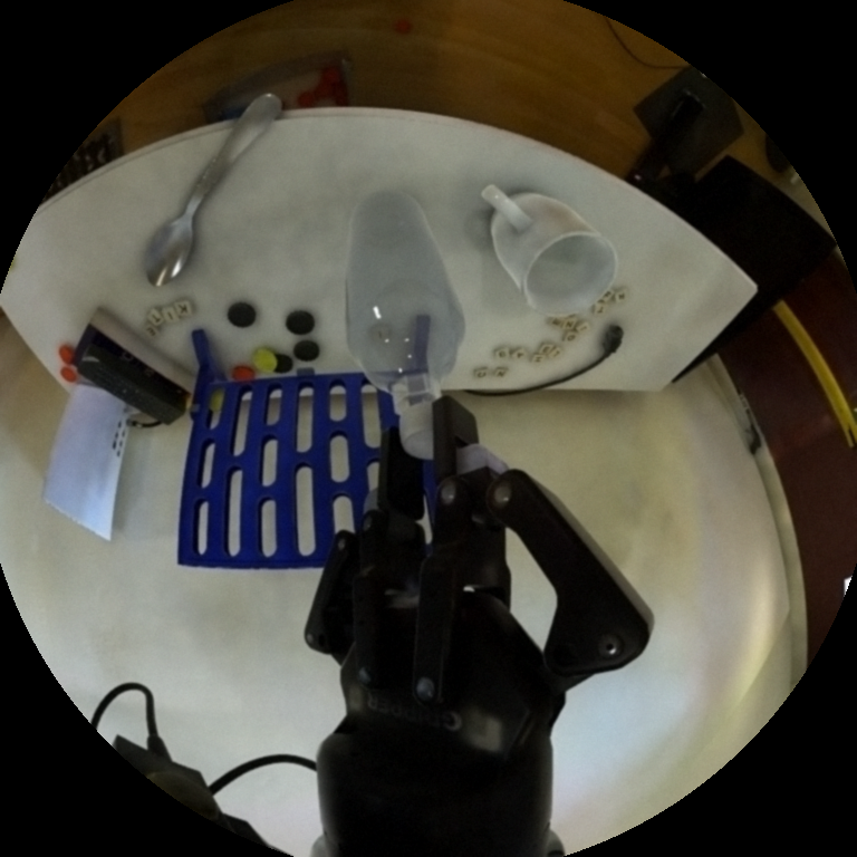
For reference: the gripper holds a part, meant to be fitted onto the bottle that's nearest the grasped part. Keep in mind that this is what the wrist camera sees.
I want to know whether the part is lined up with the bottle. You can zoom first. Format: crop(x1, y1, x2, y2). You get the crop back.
crop(350, 360, 490, 500)
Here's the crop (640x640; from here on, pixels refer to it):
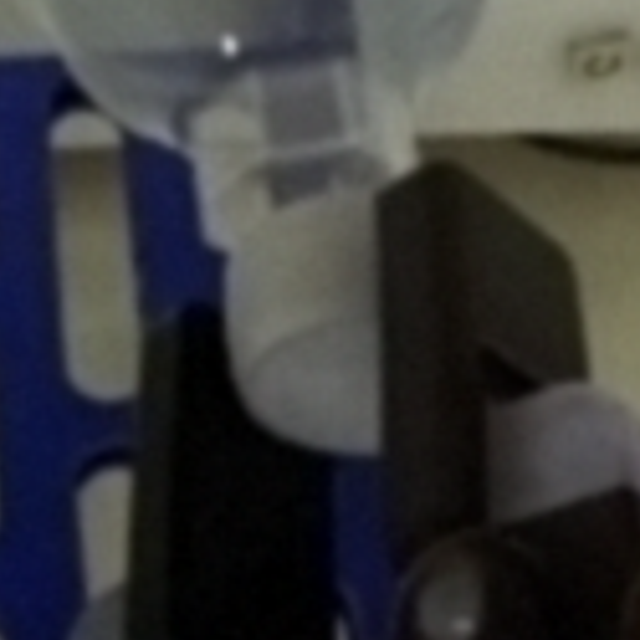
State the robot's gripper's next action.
Swing the part's back end 7° right and 8° away from the camera, pivoting on its leading end. Shift the part 4.2 mm left and 7.0 mm towards the camera. Then push it straight on.
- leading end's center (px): (366, 278)
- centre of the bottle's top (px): (309, 205)
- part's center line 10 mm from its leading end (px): (371, 362)
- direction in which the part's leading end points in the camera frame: [-0.04, -0.81, 0.58]
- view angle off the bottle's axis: 58°
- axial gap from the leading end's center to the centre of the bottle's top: 5.2 mm
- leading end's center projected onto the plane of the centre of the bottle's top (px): (358, 234)
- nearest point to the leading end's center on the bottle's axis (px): (317, 251)
